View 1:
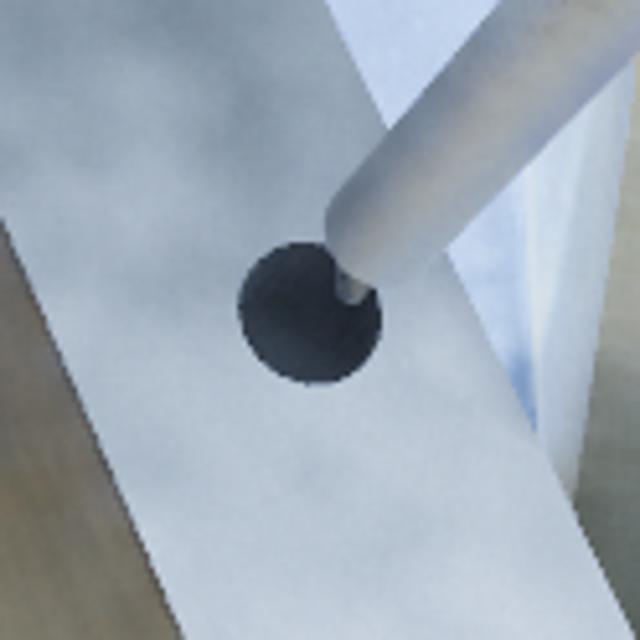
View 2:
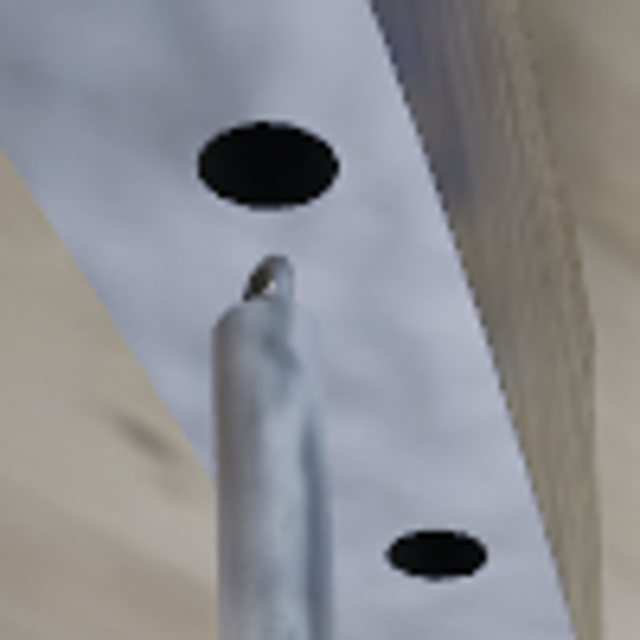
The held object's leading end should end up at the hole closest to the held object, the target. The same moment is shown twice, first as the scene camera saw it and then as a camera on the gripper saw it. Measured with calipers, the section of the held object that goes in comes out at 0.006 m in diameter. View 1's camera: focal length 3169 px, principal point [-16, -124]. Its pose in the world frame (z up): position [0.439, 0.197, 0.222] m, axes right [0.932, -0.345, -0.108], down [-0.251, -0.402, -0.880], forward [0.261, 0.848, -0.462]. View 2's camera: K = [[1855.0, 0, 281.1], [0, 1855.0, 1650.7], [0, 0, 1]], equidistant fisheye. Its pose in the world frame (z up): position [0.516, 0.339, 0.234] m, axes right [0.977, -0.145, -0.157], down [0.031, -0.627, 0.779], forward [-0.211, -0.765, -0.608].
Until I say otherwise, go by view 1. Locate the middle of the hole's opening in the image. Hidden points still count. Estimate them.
[310, 313]
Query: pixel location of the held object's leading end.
[347, 266]
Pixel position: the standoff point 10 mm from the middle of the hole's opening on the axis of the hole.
[356, 259]
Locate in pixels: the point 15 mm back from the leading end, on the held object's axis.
[438, 167]
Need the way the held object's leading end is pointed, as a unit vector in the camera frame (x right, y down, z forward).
[-0.19, 0.43, 0.88]
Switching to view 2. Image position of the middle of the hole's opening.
[268, 167]
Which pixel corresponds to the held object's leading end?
[264, 264]
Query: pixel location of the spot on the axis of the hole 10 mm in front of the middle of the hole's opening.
[263, 287]
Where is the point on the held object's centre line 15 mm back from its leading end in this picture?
[272, 465]
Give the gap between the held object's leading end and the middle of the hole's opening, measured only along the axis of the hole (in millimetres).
8 mm
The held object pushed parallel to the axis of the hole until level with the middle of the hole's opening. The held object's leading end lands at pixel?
[268, 165]
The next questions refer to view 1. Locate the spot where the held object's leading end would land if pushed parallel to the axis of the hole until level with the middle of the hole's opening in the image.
[310, 310]
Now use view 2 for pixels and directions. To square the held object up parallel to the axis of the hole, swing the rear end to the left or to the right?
Left
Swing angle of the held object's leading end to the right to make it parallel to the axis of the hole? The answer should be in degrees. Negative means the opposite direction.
3.1
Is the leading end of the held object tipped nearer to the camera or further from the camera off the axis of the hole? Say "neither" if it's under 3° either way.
neither
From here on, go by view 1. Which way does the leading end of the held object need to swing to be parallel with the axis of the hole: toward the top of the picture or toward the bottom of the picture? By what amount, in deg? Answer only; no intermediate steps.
Up, 1.9°
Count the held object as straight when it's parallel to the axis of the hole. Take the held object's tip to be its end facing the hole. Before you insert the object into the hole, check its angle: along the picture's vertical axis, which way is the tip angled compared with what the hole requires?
Down
